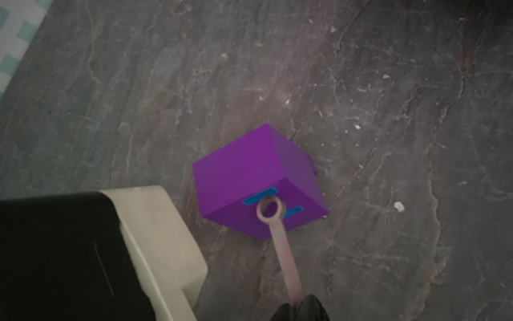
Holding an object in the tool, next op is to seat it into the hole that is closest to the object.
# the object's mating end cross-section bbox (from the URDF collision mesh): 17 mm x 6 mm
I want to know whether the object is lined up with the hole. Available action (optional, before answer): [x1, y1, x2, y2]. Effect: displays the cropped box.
[190, 170, 320, 300]
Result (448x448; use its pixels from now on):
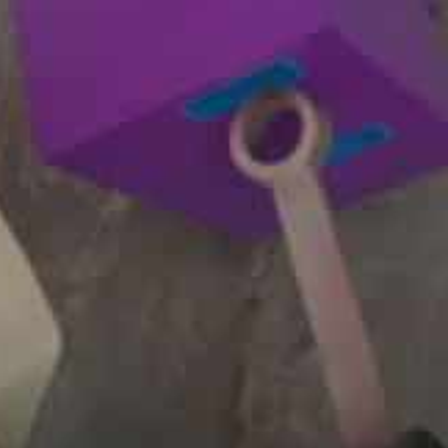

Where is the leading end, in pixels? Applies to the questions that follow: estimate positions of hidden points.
[266, 91]

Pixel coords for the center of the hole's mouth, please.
[242, 90]

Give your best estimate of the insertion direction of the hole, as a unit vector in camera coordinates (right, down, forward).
[-0.24, -0.82, 0.52]

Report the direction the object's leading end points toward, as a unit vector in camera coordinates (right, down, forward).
[-0.25, -0.81, 0.53]

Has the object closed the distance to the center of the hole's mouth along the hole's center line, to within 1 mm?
Yes

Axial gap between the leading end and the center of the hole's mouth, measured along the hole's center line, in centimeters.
0.07 cm

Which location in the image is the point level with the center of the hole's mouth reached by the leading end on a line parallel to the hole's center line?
[265, 88]

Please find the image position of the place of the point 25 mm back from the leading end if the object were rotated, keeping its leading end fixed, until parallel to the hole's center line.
[306, 229]

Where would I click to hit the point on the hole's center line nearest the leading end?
[243, 94]

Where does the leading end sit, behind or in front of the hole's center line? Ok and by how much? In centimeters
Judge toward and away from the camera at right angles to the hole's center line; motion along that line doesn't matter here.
0.16 cm behind

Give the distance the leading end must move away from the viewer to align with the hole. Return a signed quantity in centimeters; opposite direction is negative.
-0.16

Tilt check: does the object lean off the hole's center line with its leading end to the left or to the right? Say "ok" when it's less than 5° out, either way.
ok

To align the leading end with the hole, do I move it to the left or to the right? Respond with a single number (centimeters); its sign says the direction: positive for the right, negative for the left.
-0.40

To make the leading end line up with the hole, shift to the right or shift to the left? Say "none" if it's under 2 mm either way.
Left
